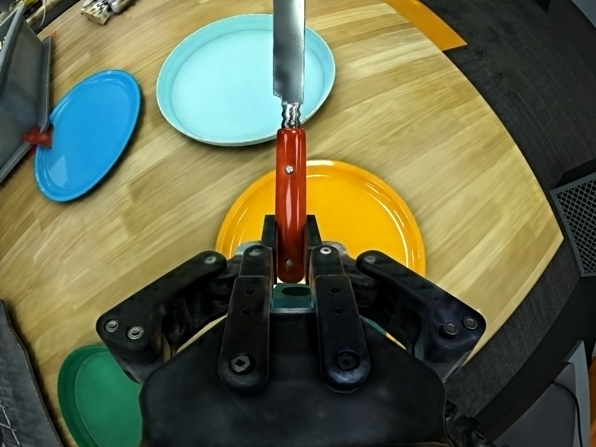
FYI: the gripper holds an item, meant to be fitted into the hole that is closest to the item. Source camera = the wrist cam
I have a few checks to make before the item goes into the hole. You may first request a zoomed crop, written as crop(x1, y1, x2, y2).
crop(210, 180, 370, 340)
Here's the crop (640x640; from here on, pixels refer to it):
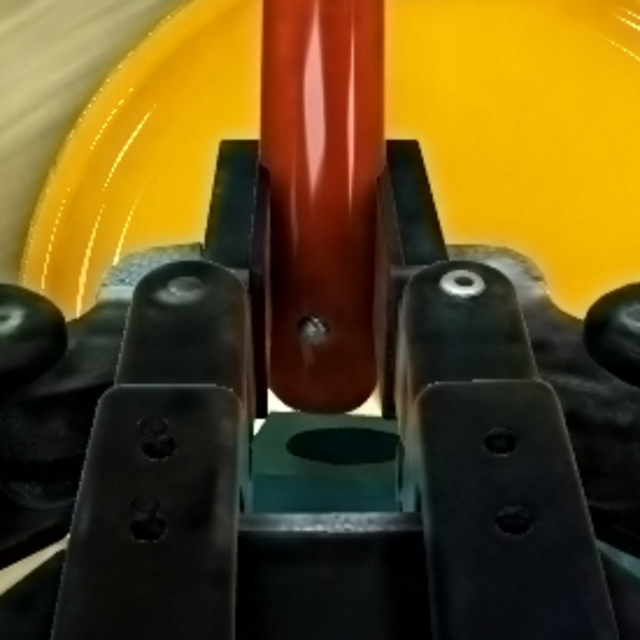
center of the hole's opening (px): (348, 445)
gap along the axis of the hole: 6.0 mm

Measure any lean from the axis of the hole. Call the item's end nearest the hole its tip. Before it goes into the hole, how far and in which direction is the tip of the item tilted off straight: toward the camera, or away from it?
13° away from the camera
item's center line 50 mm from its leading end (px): (321, 80)
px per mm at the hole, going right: 6.7
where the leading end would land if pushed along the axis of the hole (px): (322, 445)
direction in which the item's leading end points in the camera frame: [-0.01, 0.94, 0.35]

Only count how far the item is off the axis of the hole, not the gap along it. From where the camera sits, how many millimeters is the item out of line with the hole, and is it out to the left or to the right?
3.9 mm, to the left

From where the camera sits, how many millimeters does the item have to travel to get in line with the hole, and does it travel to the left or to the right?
3.9 mm, to the right
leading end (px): (322, 408)
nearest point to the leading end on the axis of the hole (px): (348, 408)
